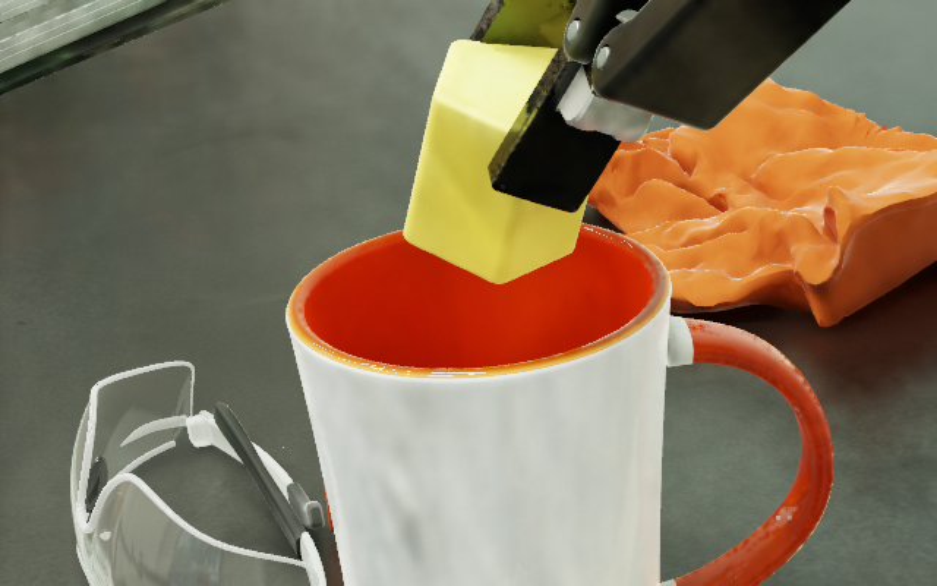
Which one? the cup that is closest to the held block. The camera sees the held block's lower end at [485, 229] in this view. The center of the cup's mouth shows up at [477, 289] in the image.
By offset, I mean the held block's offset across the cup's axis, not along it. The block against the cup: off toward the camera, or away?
toward the camera
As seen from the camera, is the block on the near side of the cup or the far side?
near
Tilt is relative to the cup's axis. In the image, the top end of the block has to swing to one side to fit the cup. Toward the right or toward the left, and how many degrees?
Toward the left, 15°
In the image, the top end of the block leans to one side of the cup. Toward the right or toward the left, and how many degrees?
Toward the right, 15°
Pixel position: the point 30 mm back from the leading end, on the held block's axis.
[510, 122]
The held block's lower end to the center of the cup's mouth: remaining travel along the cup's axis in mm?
15.9 mm
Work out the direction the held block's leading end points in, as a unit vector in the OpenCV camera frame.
[-0.19, 0.78, 0.60]
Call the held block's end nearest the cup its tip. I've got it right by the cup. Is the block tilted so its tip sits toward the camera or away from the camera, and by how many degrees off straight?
Tip away from the camera, 14°
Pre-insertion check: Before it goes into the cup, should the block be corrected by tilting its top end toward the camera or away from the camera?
Its top end should be tilted 14° away from the camera.
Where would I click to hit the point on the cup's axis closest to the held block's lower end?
[472, 226]
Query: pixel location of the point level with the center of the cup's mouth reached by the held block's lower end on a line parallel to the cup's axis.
[490, 292]
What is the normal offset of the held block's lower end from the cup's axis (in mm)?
3.7 mm
